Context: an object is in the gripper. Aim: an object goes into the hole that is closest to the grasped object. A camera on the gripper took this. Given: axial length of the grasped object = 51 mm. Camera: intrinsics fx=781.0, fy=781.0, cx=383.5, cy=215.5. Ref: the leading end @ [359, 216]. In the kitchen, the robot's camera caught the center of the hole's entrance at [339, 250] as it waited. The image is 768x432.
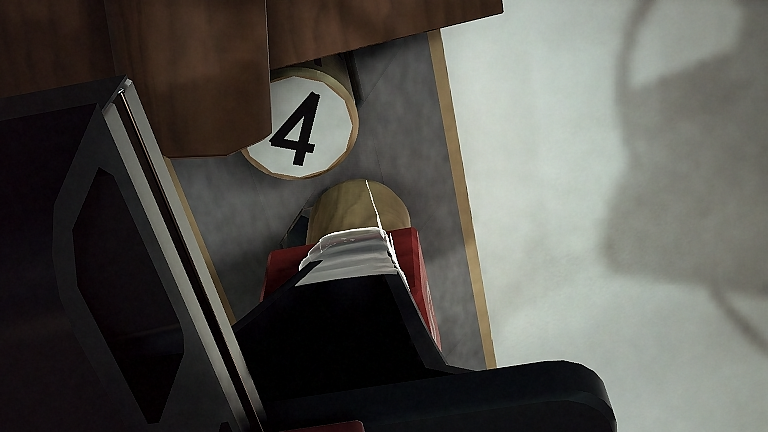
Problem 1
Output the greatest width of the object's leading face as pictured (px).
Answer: 92
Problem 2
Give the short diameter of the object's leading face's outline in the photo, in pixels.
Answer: 77
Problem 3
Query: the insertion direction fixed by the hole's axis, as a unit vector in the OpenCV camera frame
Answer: [-0.13, -0.54, 0.83]
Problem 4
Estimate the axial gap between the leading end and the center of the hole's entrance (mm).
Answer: 2
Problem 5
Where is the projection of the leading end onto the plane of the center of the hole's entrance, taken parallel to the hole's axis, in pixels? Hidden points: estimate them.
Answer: [358, 211]
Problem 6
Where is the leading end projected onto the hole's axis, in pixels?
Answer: [340, 256]
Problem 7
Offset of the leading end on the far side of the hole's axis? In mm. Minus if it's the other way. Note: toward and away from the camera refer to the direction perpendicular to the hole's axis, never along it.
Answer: -11
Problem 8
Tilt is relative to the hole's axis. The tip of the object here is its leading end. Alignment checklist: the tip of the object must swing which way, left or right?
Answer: left
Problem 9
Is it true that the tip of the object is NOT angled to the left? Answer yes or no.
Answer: yes
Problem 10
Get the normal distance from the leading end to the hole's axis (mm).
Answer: 12
